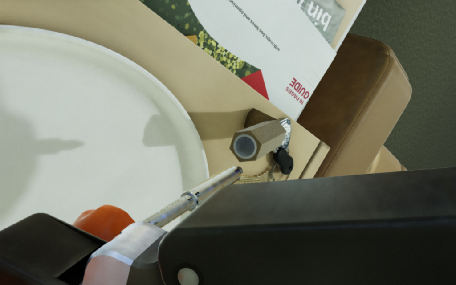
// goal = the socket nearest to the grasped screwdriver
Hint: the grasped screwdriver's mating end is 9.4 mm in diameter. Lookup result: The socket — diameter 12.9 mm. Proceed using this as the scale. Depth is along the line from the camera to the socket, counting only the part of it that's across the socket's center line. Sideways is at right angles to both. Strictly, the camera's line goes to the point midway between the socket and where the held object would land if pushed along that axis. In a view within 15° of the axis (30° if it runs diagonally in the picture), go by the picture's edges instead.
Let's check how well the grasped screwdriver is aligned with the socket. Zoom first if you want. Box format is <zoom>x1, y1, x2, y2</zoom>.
<zoom>200, 100, 300, 200</zoom>
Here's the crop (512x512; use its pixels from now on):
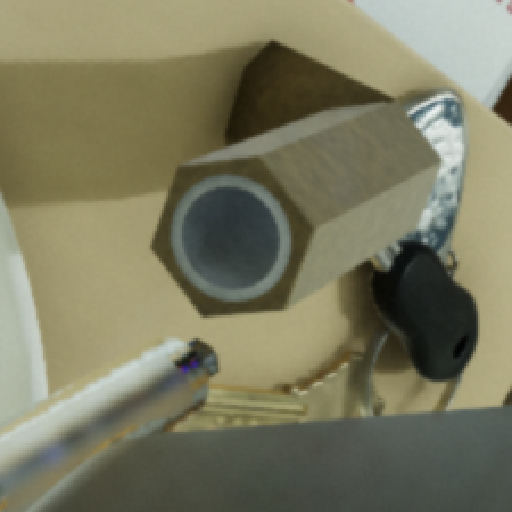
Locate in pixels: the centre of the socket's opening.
(230, 238)
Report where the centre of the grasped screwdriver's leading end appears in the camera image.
(212, 353)
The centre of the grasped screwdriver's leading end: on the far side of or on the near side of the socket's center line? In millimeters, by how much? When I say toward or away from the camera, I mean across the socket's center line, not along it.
Near side, 3.3 mm
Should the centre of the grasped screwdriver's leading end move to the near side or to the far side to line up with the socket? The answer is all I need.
Far side
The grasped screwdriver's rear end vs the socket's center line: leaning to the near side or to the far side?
Far side
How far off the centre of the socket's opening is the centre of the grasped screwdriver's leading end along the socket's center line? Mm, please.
27.4 mm
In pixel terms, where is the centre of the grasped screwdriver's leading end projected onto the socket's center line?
(142, 281)
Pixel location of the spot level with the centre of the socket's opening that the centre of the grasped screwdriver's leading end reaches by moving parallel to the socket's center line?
(294, 302)
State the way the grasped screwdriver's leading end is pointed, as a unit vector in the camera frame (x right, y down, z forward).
[0.43, -0.19, 0.88]
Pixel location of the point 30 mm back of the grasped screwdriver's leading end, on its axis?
(88, 429)
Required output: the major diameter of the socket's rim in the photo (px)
105 px
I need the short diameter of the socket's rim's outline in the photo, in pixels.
96 px
